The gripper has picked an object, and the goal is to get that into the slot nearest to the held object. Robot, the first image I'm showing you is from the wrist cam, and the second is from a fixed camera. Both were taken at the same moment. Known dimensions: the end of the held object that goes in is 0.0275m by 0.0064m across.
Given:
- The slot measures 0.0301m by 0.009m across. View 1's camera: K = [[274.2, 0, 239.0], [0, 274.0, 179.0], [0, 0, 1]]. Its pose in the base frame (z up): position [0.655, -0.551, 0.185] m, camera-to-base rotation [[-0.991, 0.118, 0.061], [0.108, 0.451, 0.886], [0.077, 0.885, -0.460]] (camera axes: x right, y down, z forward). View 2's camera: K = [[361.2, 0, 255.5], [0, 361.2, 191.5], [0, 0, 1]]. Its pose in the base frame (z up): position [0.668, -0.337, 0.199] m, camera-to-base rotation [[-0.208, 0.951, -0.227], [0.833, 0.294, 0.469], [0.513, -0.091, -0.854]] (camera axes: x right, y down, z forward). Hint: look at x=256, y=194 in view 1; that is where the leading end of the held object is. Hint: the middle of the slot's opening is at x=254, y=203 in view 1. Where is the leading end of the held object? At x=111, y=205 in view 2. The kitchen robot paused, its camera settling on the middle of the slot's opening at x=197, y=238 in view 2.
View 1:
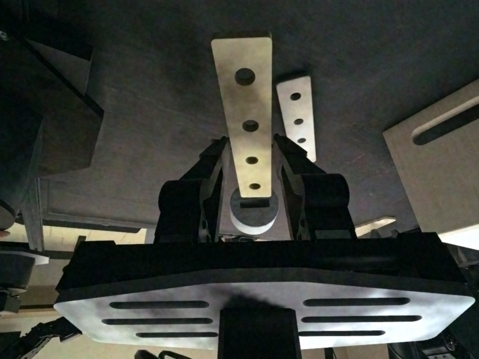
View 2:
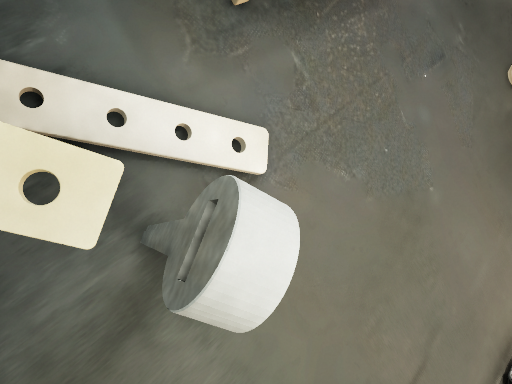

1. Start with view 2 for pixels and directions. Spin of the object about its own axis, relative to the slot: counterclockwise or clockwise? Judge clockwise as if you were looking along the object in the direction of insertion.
Clockwise

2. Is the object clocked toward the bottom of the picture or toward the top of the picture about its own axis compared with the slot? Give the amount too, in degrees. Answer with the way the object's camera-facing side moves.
Down, 4.3°

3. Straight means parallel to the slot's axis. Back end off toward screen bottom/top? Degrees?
Toward screen bottom, 7.6°
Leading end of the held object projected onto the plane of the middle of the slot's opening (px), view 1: x=253, y=207

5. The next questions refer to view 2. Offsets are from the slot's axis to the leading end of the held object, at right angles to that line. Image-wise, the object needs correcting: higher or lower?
Higher
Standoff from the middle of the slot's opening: 31.0 mm

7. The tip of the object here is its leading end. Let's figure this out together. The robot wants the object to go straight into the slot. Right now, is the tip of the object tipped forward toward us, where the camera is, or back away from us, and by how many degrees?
Forward toward us, 5.3 degrees.

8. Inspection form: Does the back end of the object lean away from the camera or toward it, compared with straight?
The back end leans 5.3° away from the camera.

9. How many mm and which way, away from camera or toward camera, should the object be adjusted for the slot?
4.0 mm away from the camera.

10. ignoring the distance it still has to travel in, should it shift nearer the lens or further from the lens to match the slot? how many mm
further from the lens, 4.0 mm
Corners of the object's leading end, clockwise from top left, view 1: x=241, y=191, x=270, y=191, x=270, y=197, x=241, y=197
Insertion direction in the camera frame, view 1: [-0.04, 0.46, 0.89]
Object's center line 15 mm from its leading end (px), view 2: x=57, y=190
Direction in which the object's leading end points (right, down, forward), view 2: [0.88, 0.31, 0.37]
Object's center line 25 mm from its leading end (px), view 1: x=255, y=179
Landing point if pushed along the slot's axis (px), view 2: x=199, y=244
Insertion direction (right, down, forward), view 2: [0.79, 0.43, 0.43]
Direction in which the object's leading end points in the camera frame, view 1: [0.09, 0.55, 0.83]
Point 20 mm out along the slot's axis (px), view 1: x=256, y=195

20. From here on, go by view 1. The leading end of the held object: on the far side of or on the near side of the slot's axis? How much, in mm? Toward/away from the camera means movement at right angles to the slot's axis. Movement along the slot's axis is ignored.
Near side, 4.2 mm
